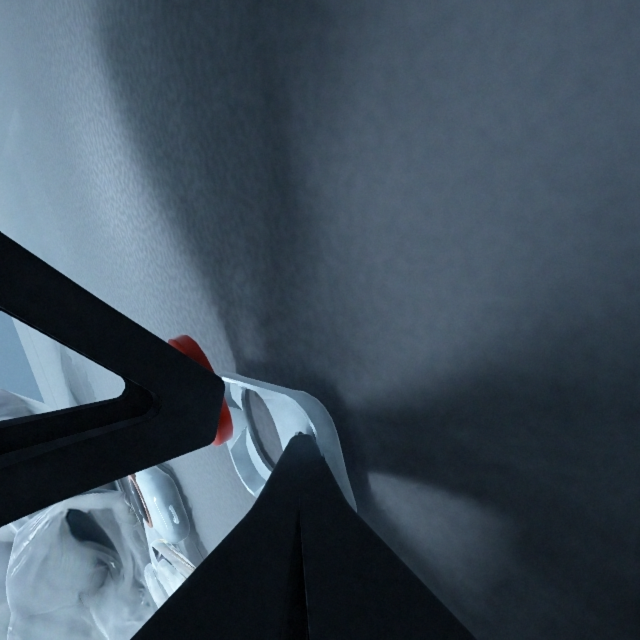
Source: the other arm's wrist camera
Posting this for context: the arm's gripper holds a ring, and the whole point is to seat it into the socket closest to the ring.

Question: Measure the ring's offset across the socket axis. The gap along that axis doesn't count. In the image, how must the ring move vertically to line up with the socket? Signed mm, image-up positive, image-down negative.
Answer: -21 mm

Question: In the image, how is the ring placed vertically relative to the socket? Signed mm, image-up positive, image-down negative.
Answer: +21 mm

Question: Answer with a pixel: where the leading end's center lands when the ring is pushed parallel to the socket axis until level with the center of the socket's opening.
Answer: (228, 377)

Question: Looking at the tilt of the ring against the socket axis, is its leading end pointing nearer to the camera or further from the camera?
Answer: Nearer

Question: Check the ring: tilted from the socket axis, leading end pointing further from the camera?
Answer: No

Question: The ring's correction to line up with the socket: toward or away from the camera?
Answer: Toward

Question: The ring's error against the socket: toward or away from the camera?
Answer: Away

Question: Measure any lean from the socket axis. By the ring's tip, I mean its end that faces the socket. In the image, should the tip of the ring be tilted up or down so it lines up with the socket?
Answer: down

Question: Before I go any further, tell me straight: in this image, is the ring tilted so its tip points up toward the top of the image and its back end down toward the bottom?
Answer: Yes

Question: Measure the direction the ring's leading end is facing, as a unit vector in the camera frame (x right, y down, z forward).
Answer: [0.78, -0.38, 0.50]

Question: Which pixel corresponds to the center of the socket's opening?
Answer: (269, 452)

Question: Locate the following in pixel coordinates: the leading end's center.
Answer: (206, 386)
